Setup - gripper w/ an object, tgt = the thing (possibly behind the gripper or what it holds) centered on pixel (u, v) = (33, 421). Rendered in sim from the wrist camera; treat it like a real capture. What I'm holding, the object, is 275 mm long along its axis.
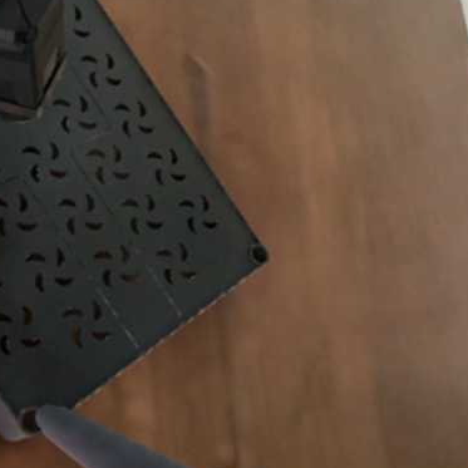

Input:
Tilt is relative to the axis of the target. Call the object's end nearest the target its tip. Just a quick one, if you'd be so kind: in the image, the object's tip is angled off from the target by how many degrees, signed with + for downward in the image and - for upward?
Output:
-13°

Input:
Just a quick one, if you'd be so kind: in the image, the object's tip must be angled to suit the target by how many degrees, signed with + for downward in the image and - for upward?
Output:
+13°
